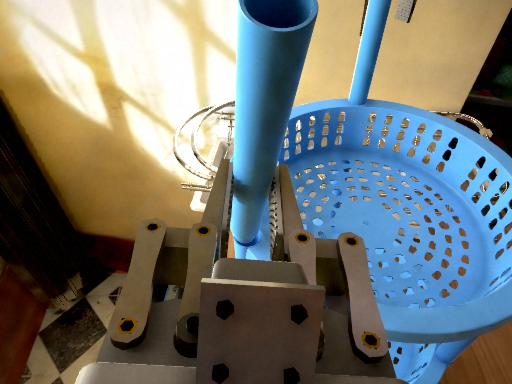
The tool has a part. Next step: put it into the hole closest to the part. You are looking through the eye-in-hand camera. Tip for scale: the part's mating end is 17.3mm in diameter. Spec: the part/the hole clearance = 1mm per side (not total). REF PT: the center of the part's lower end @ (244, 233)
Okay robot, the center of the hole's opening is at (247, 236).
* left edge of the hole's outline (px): (235, 237)
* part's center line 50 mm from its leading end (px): (247, 212)
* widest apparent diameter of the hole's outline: 24 px
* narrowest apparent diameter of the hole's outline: 19 px
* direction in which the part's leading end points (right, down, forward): [-0.07, 0.39, 0.92]
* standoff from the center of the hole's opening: 5 mm
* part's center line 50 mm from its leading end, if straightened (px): (243, 189)
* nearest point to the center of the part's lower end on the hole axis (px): (247, 232)
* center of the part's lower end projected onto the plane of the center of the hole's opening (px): (244, 237)

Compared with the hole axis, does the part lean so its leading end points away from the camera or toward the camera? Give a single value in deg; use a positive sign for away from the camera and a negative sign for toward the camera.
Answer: 21.3

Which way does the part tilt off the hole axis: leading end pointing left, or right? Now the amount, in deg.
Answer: left, 3.0 degrees

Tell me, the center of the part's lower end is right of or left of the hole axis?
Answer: left

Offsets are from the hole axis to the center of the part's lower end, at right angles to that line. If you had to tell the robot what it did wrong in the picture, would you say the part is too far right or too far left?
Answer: I'd say it's too far left.

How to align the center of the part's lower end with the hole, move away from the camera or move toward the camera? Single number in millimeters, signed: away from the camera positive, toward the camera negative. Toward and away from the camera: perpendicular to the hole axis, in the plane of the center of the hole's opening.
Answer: 0
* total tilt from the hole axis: 21.5 degrees
